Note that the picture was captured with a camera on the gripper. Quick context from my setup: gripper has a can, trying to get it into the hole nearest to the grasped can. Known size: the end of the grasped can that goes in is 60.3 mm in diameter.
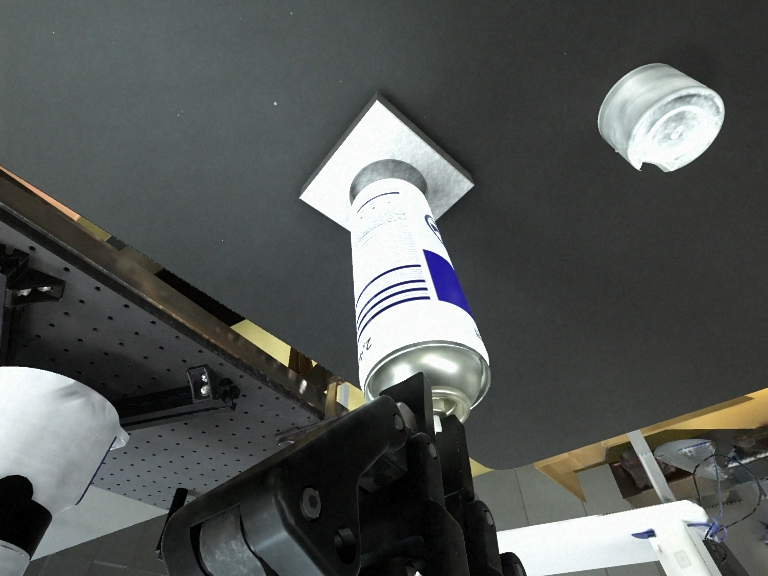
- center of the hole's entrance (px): (388, 196)
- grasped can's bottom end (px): (389, 213)
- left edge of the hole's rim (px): (349, 198)
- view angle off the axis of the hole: 30.2 degrees
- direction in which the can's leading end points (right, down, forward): [-0.09, -0.61, 0.78]
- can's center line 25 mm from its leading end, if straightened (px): (389, 232)
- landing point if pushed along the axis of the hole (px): (388, 196)
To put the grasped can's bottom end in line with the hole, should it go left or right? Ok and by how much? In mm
0.4 mm right
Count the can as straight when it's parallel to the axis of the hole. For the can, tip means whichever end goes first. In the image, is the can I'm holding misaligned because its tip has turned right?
No
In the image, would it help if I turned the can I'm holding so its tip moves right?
Yes
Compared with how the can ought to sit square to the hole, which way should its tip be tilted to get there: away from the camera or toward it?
Toward it
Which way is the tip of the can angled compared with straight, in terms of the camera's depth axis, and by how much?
Away from the camera, 4.6°
